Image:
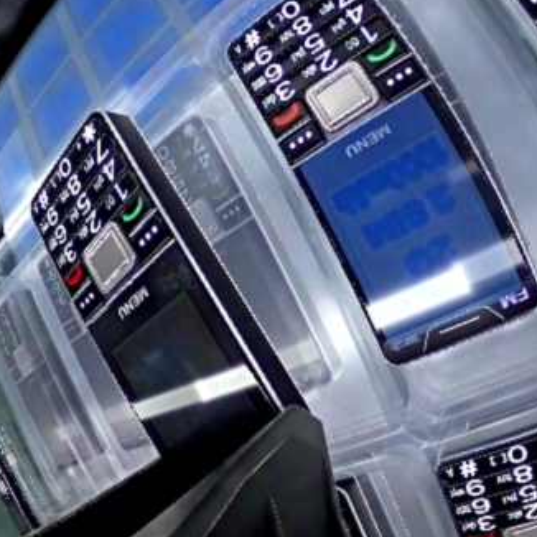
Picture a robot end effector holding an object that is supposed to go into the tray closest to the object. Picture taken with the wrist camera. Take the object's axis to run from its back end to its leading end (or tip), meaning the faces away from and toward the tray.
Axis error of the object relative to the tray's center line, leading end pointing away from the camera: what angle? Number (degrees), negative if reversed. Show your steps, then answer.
If it were straight, the object would be seen about 42° from end-on
It's seen about 42° from end-on
Its back end leans 42 - 42 = 0°
So: 0
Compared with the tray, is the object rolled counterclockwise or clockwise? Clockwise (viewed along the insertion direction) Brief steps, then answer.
Across its leading end, its midline runs from (91, 161) to (268, 464)
Matched to the tray, that would run from (100, 150) to (254, 468)
So it's rolled about 6° counterclockwise
So: Counterclockwise
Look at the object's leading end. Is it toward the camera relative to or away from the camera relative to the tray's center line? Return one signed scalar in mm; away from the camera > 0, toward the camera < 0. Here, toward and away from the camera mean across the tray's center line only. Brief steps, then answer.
Leading end at (171, 303), tray at (207, 291)
Gap along the axis ≈ 20.3 mm
Pushed straight in, it lands at (209, 291)
Its miss has a component of 1.4 px toward the camera
Scale that way ≈ 2.33 px/mm
Offset = 1.4 / 2.33 = 0.6 mm
So: -0.6
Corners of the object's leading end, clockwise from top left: (130, 110), (332, 439), (216, 482), (59, 205)
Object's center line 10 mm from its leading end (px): (149, 311)
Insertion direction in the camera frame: [0.54, -0.21, 0.82]
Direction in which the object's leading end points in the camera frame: [0.54, -0.22, 0.81]
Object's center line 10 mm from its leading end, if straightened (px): (149, 310)
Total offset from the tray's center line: 0.7 mm
